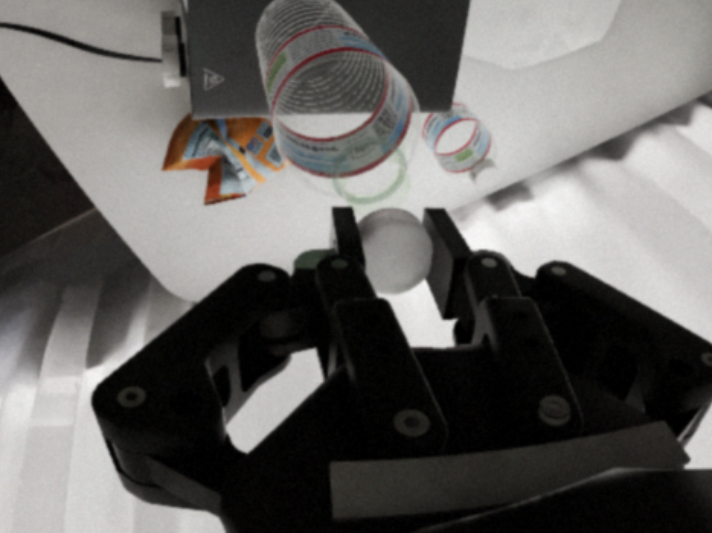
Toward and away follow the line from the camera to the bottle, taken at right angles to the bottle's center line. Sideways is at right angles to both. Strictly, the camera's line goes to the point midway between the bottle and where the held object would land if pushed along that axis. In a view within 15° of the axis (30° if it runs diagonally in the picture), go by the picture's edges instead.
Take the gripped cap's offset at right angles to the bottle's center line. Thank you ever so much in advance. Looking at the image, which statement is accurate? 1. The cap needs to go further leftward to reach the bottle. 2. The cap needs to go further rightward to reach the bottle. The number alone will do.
2
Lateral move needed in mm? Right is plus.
4.2 mm
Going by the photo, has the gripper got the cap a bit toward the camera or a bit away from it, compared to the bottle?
A bit away from the camera, 11.9 mm.
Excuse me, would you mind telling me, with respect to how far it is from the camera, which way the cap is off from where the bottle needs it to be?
Too far from the camera
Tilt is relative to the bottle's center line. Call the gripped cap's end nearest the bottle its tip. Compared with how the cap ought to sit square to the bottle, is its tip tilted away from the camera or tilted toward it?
Away from the camera
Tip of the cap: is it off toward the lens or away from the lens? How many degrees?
Away from the lens, 20°
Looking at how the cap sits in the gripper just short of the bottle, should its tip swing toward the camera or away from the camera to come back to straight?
Its tip should swing 20° toward the camera.
